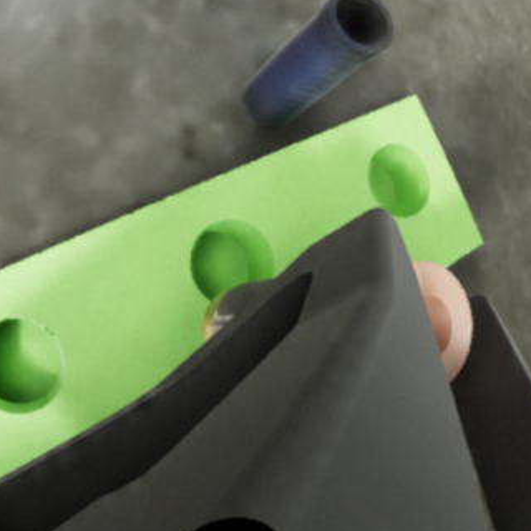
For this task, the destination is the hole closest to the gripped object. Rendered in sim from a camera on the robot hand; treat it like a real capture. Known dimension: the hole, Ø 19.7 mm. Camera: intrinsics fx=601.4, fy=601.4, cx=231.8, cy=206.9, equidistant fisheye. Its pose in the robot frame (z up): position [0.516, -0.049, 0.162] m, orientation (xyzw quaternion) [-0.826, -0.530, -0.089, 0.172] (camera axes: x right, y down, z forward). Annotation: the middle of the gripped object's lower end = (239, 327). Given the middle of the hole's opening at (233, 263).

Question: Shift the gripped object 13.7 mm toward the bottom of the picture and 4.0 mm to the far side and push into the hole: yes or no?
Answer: No. That move goes the wrong way. Swing the gripped object's back end 3° to the near side, pivoting on its leading end. Shift the gripped object 13.7 mm toward the top of the picture and 4.0 mm to the far side. Then push it straight in.
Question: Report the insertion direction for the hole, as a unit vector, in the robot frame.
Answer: [0.00, 0.00, -1.00]
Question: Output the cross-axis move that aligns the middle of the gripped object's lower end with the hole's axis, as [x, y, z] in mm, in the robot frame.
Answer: [-11.9, 7.7, 0.0]
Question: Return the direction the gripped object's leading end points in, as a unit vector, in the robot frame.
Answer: [-0.04, -0.05, -1.00]
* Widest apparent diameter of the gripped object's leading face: 80 px
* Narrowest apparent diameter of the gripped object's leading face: 73 px
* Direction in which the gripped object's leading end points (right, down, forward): [-0.39, 0.17, 0.90]
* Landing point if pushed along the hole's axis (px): (226, 327)
